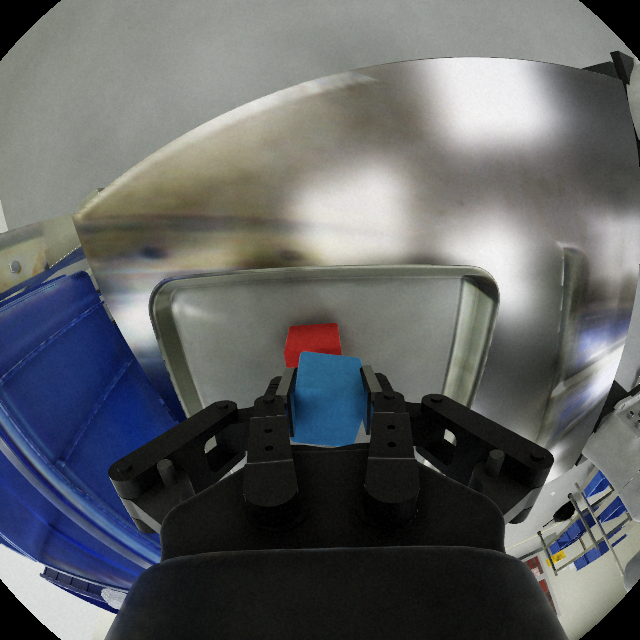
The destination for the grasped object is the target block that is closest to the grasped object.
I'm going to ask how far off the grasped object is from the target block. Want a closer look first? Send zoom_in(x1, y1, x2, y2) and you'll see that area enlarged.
zoom_in(250, 290, 430, 470)
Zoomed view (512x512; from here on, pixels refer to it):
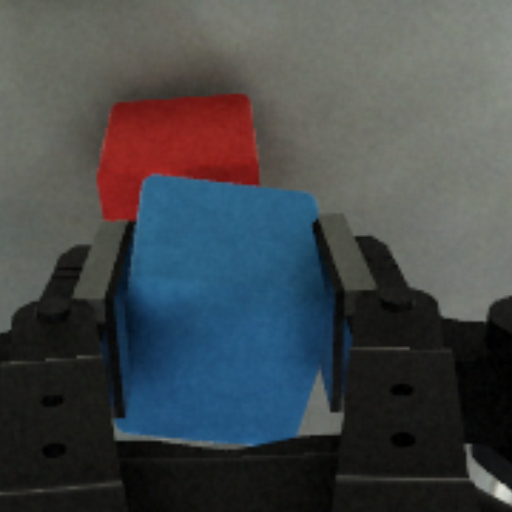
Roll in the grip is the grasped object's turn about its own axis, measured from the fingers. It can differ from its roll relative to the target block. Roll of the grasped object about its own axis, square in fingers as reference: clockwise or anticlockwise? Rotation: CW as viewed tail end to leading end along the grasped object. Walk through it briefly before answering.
Across its leading end, its midline runs from (136, 247) to (298, 265)
Square in the fingers, that would run from (135, 258) to (299, 253)
So it's rolled about 10° clockwise
So: Clockwise
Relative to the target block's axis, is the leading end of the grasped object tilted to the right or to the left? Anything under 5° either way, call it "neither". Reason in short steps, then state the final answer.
Leading end at (217, 256)
30 mm back along its center line: (219, 356)
If it were straight, that would be at (220, 359)
The difference has a component of 1.3 px to the left
At about 5.69 px/mm, that's 1.3 / 5.69 = 0.2 mm
Its tail end leans asin(0.2 / 30) = 0° that way
So: neither
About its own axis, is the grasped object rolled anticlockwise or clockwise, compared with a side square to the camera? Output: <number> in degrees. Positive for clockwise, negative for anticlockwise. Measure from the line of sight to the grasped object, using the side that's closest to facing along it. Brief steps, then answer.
Across its leading end, its midline runs from (136, 247) to (298, 265)
Square to the camera, that would run from (135, 257) to (299, 254)
So it's rolled about 9° clockwise
So: 9
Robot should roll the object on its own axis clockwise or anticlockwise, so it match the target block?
anticlockwise
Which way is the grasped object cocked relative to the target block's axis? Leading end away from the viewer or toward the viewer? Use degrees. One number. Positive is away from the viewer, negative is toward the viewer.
1
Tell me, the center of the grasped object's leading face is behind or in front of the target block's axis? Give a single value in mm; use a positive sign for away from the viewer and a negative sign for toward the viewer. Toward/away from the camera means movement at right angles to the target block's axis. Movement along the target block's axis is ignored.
-8.7
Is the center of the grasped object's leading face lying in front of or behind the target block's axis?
In front
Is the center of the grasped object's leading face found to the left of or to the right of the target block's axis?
Right
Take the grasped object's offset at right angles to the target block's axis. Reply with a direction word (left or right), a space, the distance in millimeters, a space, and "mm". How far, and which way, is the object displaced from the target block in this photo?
right 7.3 mm
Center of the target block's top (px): (184, 244)
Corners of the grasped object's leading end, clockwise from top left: (145, 169), (316, 189), (280, 331), (128, 315)
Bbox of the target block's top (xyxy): [95, 165, 264, 311]
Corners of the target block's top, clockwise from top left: (95, 176), (257, 165), (264, 302), (119, 311)
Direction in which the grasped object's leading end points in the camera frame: [0.01, -0.41, 0.91]
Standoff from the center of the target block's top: 16.0 mm
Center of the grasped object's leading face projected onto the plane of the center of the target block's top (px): (216, 212)
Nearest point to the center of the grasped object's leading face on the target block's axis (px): (183, 288)
